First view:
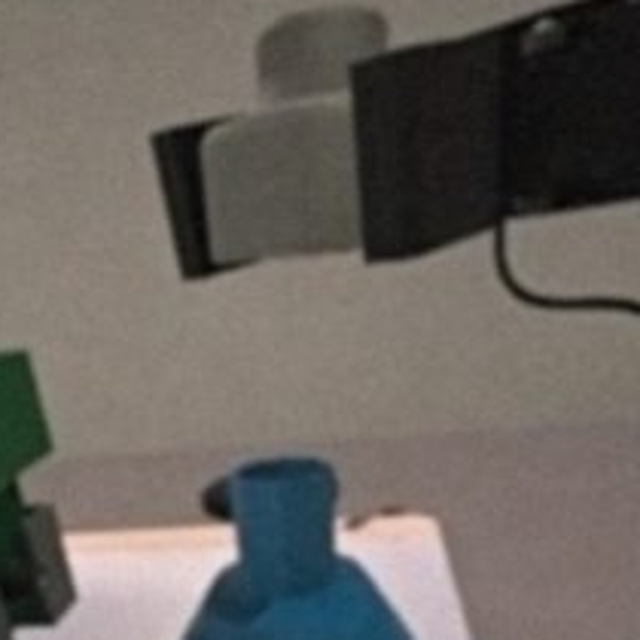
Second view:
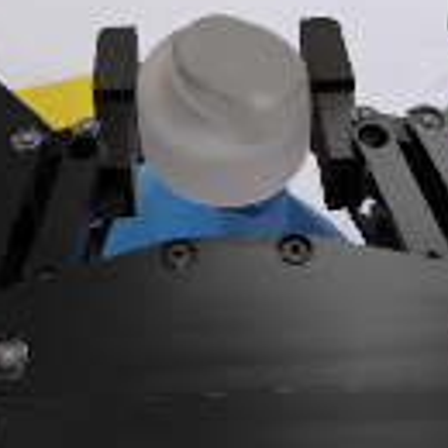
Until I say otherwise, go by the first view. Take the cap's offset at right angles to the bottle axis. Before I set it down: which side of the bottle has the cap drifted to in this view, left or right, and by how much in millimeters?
Right, 9.1 millimeters
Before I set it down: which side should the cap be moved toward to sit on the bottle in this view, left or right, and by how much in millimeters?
Left, 9.1 millimeters
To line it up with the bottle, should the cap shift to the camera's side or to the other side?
the camera's side
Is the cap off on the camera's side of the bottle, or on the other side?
the other side
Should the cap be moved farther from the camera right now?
No
